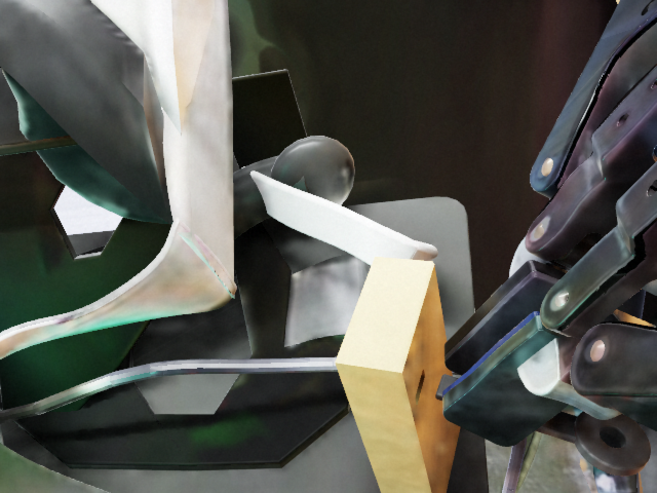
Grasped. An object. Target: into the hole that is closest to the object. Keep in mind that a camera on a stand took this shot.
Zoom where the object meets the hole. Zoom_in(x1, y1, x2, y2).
zoom_in(370, 320, 480, 430)
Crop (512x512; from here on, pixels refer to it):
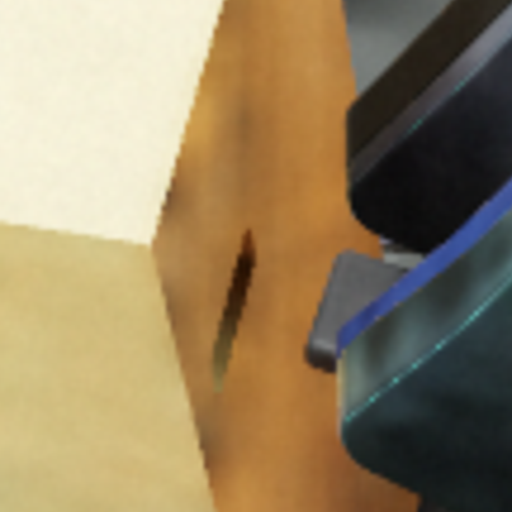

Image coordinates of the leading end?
(319,303)

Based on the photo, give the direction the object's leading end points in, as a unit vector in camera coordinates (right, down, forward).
[-0.94, -0.27, 0.23]

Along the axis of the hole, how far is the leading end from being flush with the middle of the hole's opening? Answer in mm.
4.2 mm

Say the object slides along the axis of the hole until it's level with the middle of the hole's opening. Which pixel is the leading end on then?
(246,292)

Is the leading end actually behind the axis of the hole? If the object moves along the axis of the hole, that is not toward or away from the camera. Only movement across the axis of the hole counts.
Yes

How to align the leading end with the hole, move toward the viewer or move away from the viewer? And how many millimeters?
Toward, 2.7 mm

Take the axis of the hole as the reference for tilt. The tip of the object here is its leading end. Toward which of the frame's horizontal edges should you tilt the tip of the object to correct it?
Toward the bottom edge

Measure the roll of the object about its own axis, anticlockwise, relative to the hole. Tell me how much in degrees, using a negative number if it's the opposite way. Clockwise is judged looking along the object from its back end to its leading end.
-9

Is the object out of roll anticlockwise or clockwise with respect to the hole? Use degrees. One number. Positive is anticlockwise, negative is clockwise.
-9

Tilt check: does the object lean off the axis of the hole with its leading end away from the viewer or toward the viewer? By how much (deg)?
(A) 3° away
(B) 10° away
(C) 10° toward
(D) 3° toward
C

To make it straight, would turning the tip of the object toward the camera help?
No
